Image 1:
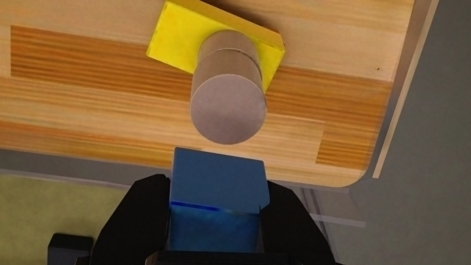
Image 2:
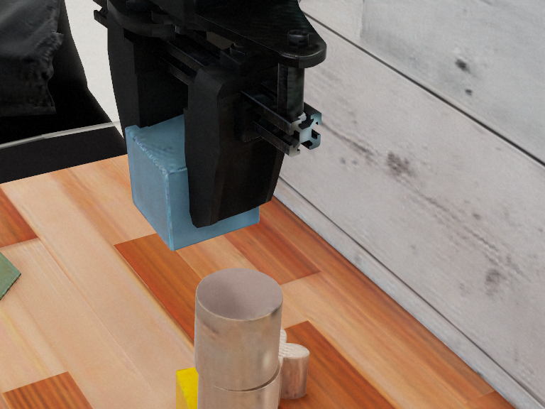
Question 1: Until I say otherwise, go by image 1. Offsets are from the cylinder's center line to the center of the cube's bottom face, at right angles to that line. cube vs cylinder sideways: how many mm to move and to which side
6.8 mm, right

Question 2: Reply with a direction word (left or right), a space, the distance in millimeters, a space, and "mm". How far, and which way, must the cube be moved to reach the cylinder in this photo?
right 6.8 mm

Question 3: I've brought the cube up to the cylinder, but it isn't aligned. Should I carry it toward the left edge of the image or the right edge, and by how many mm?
The right edge, 6.8 mm

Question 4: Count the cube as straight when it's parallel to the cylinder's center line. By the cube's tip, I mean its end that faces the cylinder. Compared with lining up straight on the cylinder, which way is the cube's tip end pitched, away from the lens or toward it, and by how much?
Toward the lens, 4.9°

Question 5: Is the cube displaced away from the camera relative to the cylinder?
Yes

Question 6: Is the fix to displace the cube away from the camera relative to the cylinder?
No
